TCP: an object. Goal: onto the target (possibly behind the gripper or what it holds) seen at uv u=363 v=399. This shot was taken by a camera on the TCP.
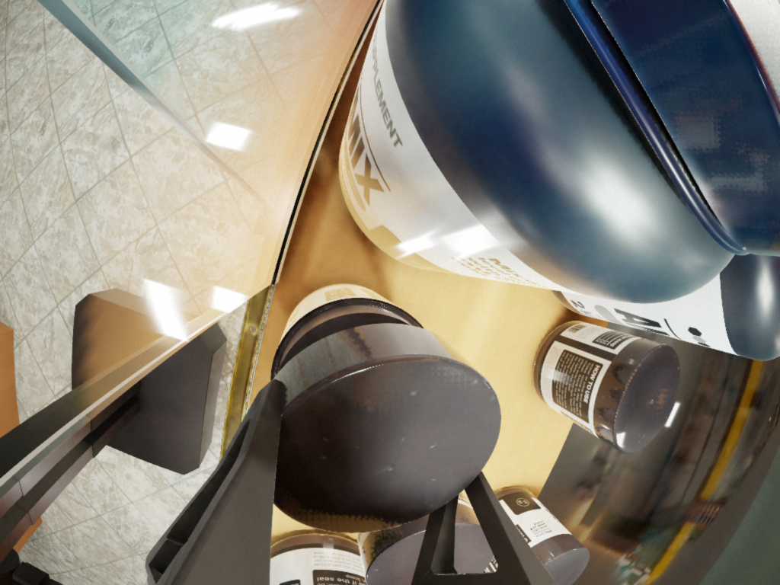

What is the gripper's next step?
Swing the object's back end 14° closer to the camera, pivoting on its leading end. Move the object 1.2 mm closer to the camera. Then guide it straight on.

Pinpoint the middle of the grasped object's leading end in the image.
[372, 424]

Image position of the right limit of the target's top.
[445, 369]

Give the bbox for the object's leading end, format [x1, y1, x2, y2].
[258, 322, 473, 493]

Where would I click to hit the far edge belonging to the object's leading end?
[395, 485]

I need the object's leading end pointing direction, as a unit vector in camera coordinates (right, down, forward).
[-0.29, -0.33, 0.90]

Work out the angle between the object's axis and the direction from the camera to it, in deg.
44

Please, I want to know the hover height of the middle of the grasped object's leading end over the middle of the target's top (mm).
23.2

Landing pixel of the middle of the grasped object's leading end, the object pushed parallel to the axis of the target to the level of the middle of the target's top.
[364, 401]
